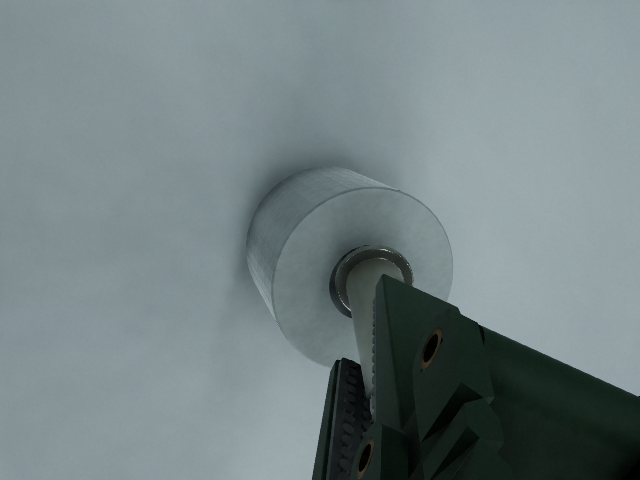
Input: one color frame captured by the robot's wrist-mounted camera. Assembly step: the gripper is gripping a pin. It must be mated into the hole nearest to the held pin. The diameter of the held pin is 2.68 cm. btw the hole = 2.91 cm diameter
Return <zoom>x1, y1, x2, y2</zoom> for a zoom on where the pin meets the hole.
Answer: <zoom>280, 200, 460, 380</zoom>
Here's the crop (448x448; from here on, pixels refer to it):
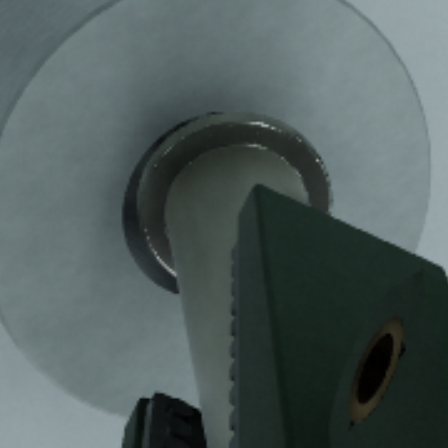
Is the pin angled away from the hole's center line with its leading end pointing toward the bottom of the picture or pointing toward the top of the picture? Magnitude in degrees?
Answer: Up, 8°
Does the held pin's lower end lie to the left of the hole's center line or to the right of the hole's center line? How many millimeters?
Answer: Left, 2 mm
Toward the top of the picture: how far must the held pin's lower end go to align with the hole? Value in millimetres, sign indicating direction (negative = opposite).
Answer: -5
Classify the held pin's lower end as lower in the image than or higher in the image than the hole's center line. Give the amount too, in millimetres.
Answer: Higher, 5 mm
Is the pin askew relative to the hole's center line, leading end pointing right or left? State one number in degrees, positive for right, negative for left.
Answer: +14
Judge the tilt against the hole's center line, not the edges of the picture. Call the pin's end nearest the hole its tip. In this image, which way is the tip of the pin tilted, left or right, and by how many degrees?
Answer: Right, 14 degrees
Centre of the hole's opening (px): [216, 206]
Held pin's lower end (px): [232, 198]
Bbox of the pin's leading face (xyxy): [137, 110, 327, 281]
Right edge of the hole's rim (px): [306, 197]
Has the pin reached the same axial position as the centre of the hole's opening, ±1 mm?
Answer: No
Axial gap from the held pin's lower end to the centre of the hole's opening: 11 mm
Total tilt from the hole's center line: 16°
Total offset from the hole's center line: 6 mm
